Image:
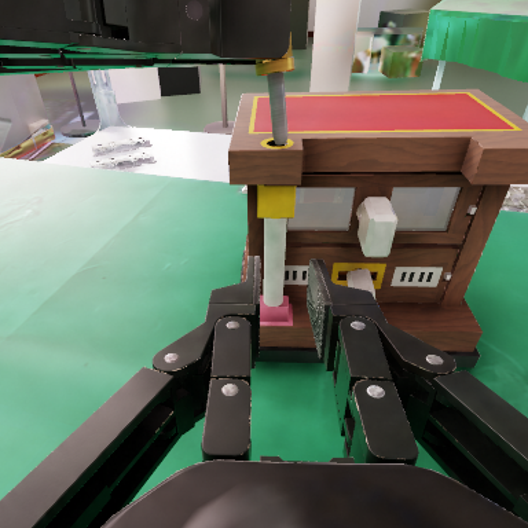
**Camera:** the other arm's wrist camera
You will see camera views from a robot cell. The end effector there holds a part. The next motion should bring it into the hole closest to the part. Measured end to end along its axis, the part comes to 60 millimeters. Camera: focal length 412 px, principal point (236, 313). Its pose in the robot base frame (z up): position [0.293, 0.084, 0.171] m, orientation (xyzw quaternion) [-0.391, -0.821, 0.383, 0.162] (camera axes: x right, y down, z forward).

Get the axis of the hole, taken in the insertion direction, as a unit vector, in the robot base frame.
[0.00, 0.00, -1.00]
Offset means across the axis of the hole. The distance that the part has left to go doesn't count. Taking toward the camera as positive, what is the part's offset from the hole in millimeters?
4.1 mm
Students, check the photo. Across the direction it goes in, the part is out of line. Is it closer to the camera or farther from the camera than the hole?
Closer
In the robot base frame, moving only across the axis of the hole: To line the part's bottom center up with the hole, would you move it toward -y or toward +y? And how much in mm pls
-y, 3.7 mm
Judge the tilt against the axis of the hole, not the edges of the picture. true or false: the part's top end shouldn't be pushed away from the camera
true
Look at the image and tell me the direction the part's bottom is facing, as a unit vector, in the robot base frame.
[0.09, 0.22, -0.97]
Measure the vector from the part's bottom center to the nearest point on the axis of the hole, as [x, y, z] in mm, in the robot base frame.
[-2.4, -3.7, 0.0]
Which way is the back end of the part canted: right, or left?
It's canted left.
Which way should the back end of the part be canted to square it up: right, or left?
It should be canted right.
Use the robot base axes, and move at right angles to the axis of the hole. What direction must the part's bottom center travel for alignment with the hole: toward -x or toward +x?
-x
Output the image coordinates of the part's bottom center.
(281, 144)
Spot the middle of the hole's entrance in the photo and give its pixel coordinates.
(277, 143)
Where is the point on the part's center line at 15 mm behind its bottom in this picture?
(277, 101)
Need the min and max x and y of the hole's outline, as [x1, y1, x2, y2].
[267, 140, 286, 146]
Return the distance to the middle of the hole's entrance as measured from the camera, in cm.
17.8 cm
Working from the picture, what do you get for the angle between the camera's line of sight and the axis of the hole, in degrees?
72 deg
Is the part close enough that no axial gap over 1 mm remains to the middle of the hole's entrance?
yes
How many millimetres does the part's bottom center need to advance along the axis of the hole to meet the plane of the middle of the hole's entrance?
1.0 mm
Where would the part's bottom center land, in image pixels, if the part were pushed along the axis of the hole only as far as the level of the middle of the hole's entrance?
(281, 146)
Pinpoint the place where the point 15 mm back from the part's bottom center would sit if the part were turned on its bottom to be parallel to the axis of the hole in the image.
(282, 101)
